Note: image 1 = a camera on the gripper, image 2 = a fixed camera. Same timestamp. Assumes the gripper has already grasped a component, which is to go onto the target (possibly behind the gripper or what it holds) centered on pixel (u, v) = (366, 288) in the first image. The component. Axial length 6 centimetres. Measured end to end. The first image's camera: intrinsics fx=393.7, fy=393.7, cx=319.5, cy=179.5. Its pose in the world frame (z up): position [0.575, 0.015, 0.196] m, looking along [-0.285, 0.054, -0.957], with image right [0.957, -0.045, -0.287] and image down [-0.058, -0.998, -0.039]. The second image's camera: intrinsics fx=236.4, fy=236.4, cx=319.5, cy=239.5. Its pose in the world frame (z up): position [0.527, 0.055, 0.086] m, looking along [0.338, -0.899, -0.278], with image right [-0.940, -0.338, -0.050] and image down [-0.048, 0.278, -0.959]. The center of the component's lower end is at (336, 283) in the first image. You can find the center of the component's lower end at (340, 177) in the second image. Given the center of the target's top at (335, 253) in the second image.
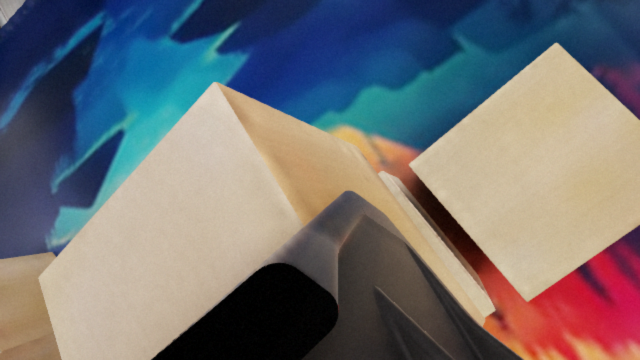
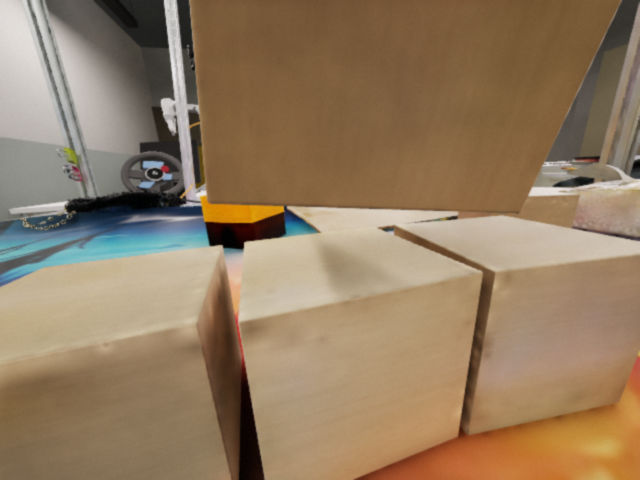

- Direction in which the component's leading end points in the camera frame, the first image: [0.47, 0.10, 0.87]
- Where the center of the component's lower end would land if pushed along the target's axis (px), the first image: (353, 268)
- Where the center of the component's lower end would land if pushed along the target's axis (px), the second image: (342, 261)
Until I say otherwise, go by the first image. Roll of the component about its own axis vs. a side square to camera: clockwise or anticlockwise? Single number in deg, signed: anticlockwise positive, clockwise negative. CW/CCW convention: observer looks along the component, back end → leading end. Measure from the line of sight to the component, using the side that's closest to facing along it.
18.1
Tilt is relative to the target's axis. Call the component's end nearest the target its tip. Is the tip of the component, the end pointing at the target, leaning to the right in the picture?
Yes
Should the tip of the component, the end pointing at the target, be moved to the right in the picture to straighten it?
No
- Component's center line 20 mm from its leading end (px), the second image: (352, 92)
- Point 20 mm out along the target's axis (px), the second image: (332, 192)
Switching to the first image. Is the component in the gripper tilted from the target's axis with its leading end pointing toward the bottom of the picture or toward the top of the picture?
Down
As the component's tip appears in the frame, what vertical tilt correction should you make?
Tip tilted up
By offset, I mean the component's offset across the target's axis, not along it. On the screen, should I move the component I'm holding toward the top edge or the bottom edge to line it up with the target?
bottom
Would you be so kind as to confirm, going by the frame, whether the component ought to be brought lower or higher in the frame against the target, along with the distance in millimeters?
Lower, 7 mm
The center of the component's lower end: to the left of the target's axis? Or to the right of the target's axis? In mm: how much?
5 mm left
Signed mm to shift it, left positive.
-5 mm
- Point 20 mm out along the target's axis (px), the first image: (355, 304)
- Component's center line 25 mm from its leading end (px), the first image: (289, 296)
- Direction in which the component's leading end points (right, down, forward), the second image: [-0.11, 0.91, 0.41]
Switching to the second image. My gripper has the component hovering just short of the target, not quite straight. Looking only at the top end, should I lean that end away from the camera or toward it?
Away from the camera.
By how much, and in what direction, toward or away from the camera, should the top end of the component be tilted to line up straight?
7.6° away from the camera
